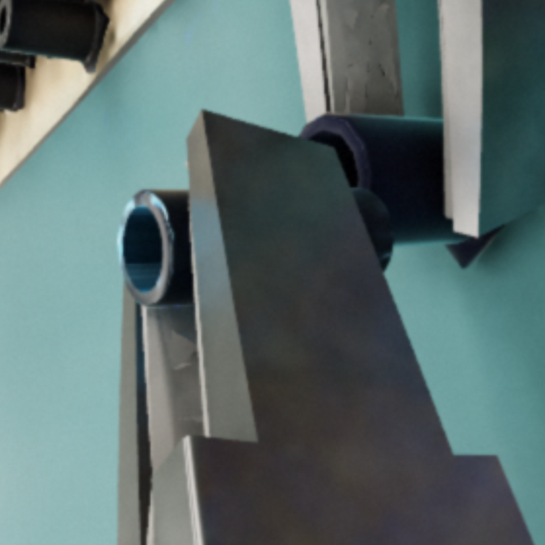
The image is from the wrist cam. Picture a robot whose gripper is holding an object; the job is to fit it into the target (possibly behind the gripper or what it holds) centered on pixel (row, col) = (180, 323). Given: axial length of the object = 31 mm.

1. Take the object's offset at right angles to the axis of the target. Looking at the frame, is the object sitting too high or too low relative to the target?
Too low
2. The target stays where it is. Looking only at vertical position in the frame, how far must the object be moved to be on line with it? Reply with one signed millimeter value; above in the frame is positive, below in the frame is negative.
+7.5 mm
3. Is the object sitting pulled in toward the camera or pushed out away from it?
Pulled in toward the camera, 8.8 mm.
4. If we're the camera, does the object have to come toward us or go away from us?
away from us
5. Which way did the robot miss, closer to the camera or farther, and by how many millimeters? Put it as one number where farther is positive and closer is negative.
-8.8 mm
